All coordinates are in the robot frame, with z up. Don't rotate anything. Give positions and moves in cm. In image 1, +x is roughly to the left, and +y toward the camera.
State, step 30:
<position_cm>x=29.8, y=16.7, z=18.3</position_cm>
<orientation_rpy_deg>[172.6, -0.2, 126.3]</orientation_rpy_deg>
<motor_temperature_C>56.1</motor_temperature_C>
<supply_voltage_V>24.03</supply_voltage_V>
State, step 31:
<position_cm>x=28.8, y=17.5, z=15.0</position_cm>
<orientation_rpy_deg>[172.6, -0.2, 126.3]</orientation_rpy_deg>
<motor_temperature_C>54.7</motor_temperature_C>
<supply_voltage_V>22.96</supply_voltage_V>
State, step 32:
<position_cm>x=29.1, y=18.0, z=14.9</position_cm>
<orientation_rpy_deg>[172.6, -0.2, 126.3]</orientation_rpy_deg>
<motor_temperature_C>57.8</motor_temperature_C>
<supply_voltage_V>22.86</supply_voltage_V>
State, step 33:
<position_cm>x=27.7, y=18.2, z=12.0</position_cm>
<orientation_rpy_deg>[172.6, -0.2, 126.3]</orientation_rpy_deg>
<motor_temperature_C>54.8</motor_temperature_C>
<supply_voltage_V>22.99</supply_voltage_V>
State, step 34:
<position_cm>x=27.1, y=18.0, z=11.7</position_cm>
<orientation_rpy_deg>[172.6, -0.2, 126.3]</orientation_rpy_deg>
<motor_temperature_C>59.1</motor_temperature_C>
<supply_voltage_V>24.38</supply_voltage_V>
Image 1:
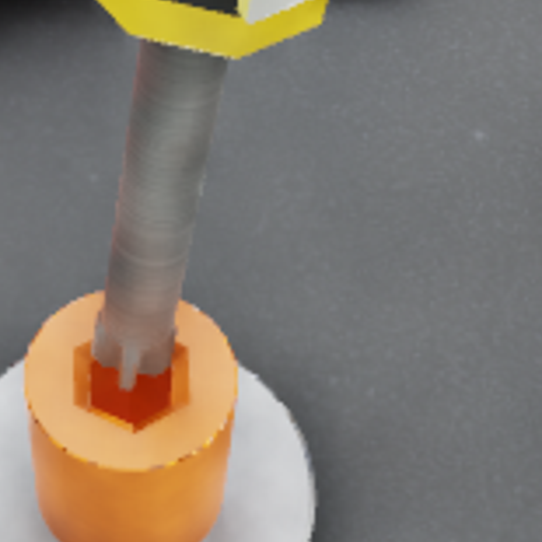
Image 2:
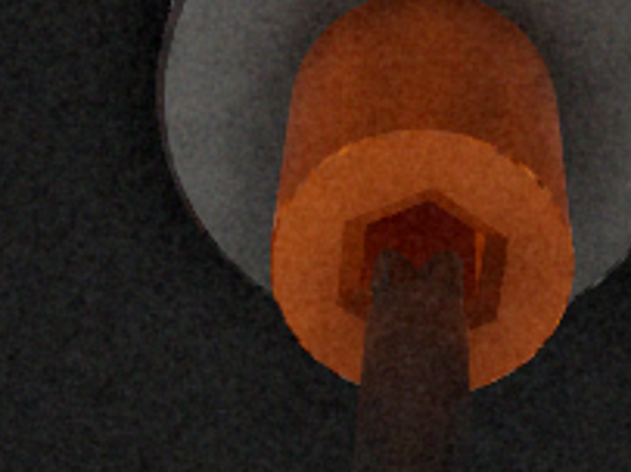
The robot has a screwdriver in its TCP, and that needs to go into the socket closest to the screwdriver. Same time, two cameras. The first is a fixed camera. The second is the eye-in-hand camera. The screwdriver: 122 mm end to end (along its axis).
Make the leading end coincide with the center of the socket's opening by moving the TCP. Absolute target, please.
x=27.1, y=18.0, z=11.5
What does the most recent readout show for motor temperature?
59.1 C
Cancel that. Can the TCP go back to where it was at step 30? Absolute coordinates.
x=29.8, y=16.7, z=18.3
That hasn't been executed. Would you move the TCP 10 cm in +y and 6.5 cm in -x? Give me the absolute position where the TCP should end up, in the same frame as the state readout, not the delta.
x=20.6, y=28.0, z=11.7
